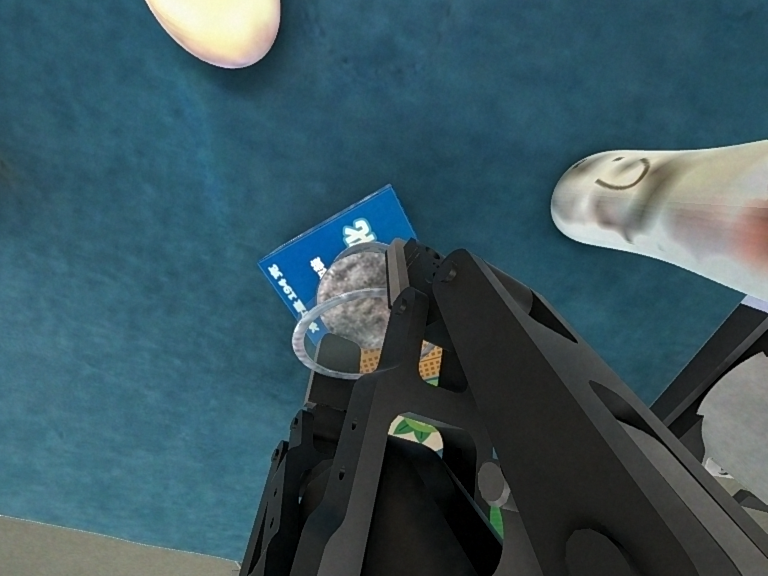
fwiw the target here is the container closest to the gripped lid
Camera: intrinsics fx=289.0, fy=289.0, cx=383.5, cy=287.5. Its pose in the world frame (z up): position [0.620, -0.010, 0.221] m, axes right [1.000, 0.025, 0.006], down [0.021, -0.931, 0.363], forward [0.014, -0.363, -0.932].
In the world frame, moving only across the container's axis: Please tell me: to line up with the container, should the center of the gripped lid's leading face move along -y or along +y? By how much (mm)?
-y, 3.8 mm
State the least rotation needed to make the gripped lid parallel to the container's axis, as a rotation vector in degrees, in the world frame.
[-23, -9, 0]
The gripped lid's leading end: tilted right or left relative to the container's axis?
left
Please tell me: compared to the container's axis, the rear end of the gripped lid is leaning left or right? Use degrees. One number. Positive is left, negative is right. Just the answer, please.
-11
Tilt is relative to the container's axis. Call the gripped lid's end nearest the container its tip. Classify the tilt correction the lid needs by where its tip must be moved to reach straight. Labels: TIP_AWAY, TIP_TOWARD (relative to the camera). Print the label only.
TIP_AWAY
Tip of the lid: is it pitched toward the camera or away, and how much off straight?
Toward, 23°
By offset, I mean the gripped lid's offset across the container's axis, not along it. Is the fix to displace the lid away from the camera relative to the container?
Yes
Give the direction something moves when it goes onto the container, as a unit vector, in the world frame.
[0.00, 0.00, -1.00]
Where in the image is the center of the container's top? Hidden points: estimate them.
[369, 303]
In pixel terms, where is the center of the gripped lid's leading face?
[368, 330]
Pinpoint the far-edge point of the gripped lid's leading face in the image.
[360, 367]
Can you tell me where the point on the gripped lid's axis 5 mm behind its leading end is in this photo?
[370, 340]
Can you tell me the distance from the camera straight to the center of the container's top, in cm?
15.7 cm
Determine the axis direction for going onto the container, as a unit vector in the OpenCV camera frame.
[-0.01, -0.36, 0.93]
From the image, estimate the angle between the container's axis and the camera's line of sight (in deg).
25°
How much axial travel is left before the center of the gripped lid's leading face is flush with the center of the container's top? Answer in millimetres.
35.5 mm
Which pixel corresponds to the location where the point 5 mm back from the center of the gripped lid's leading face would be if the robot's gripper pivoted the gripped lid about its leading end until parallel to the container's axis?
[368, 336]
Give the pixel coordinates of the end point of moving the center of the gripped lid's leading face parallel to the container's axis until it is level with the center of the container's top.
[371, 297]
